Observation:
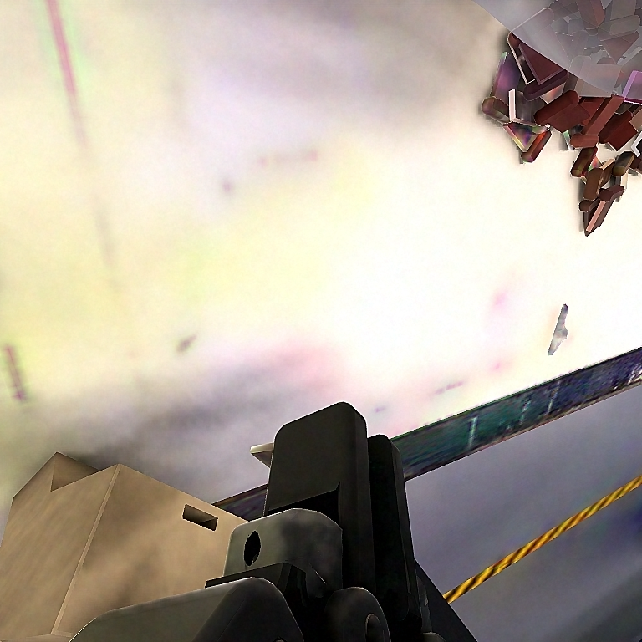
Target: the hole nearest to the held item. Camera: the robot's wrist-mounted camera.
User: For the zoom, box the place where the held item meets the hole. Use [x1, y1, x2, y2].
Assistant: [90, 390, 280, 580]
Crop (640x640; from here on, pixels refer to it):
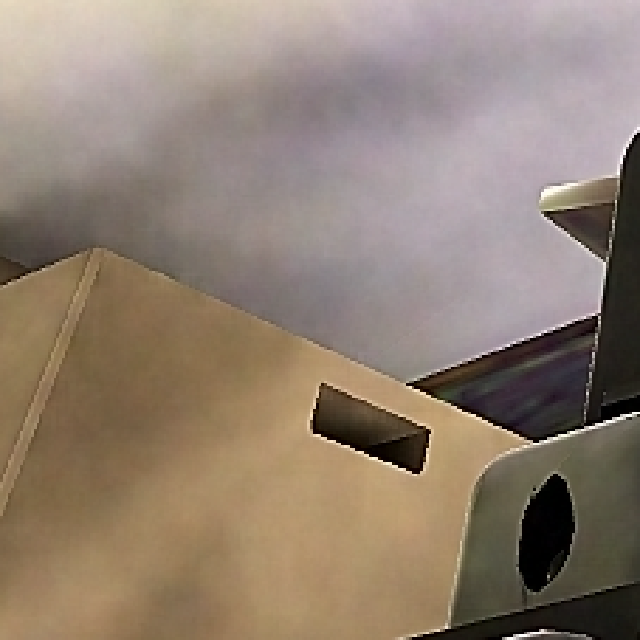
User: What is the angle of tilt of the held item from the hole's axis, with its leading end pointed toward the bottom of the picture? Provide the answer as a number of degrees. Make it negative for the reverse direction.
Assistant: -8
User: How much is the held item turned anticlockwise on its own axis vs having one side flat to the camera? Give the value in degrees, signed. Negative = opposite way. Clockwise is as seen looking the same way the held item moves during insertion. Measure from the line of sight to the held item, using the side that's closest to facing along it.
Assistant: -33
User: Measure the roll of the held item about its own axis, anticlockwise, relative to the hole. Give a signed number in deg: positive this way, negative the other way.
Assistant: -5
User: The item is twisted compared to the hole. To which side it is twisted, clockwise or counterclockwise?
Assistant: Clockwise
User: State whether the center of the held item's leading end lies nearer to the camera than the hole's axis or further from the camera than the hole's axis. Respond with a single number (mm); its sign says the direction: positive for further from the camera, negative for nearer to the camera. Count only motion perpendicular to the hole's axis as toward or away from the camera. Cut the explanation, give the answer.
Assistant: 9
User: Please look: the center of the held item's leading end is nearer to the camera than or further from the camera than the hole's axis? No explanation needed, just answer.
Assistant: Further
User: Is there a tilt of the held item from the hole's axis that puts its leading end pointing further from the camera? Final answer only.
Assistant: Yes
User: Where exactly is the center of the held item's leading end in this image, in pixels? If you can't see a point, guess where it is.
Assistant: (579, 230)
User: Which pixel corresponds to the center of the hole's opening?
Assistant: (372, 430)
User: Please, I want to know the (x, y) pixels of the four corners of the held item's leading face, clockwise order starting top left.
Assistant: (543, 188), (620, 248), (613, 271), (536, 211)
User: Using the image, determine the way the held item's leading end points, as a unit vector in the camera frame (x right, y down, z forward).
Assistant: [-0.82, 0.28, 0.50]
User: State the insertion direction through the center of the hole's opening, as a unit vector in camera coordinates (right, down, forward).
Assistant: [-0.81, 0.40, 0.42]
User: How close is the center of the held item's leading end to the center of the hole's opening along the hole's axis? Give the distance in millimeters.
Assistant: 16 mm
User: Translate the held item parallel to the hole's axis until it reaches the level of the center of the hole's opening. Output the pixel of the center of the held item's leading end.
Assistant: (434, 279)
